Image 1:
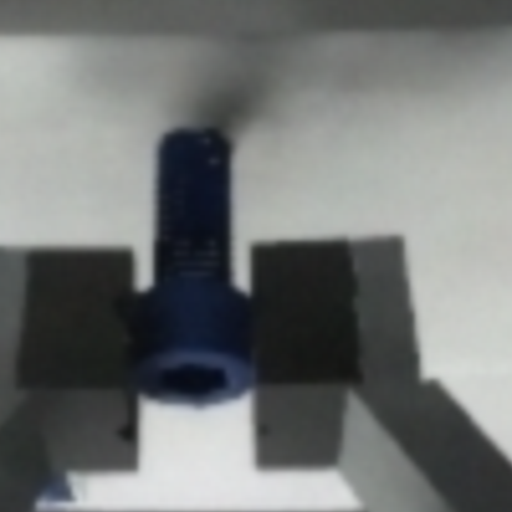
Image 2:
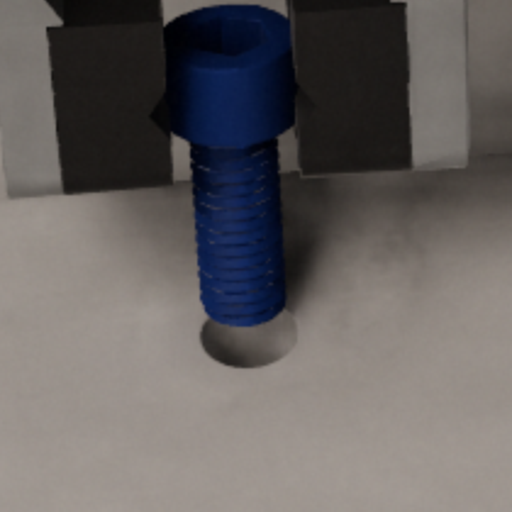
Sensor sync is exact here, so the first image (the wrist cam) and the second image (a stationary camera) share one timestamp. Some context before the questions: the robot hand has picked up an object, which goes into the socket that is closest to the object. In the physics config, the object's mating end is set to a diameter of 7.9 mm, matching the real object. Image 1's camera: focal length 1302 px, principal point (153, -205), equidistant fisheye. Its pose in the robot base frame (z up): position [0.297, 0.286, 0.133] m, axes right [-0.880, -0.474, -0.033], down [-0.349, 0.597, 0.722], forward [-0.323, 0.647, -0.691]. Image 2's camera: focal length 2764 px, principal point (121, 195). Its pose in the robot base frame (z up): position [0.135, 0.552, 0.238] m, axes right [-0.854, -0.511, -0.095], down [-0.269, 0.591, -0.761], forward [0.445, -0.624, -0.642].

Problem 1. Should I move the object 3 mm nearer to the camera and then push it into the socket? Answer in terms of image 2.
No. Swing the object's back end 9° nearer to the camera, pivoting on its leading end. Then make that move, and slide it straight in.
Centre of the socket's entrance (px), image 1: (197, 147)
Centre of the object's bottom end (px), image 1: (193, 149)
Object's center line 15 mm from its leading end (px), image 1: (193, 267)
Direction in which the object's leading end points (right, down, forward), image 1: [0.02, -0.60, 0.80]
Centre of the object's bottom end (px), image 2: (243, 302)
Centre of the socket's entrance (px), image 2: (249, 333)
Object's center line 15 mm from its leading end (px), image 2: (234, 162)
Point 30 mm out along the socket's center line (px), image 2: (226, 74)
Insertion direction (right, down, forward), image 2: [0.10, 0.76, 0.64]
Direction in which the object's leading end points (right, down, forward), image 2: [0.07, 0.85, 0.51]
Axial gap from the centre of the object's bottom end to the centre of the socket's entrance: 2 mm
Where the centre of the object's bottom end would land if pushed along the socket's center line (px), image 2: (244, 314)
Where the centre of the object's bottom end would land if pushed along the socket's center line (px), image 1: (193, 136)
